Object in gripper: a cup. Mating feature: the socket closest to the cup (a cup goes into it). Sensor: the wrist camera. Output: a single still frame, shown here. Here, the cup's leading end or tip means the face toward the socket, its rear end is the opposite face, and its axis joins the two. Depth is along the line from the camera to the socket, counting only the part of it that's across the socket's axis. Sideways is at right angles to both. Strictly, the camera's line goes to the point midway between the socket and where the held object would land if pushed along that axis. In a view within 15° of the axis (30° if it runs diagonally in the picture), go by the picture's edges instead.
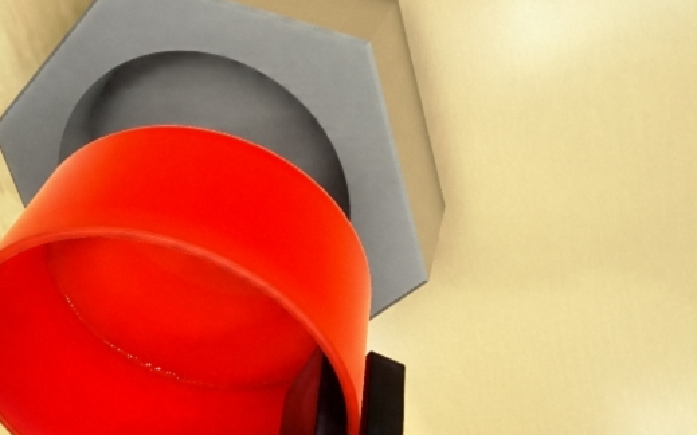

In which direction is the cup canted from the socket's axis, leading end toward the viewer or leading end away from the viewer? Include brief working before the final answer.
Leading end at (198,266)
30 mm back along its center line: (155,373)
If it were straight, that would be at (142,349)
The difference has a component of 13.6 px away from the viewer
At about 4.13 px/mm, that's 13.6 / 4.13 = 3.3 mm
Its rear end leans asin(3.3 / 30) = 6° that way, so its leading end points toward the viewer
So: Toward

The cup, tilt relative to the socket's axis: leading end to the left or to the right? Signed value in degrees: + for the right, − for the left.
-9

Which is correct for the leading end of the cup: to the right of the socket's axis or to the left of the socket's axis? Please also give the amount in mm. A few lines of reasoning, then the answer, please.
Leading end at (198,266), socket at (195,201)
Gap along the axis ≈ 26.6 mm
Pushed straight in, it lands at (236,210)
Its miss has a component of 38.2 px to the right
Scale that way ≈ 4.28 px/mm
Offset = 38.2 / 4.28 = 8.9 mm
So: Right, 8.9 mm

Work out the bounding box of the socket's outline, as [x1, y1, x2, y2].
[58, 50, 350, 330]

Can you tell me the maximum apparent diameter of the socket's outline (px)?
309 px

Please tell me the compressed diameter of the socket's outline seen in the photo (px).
260 px

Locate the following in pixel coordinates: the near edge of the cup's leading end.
(287,155)

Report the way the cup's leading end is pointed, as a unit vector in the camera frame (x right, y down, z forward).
[0.28, -0.59, 0.75]

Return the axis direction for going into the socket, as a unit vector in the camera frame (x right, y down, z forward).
[0.36, -0.44, 0.83]
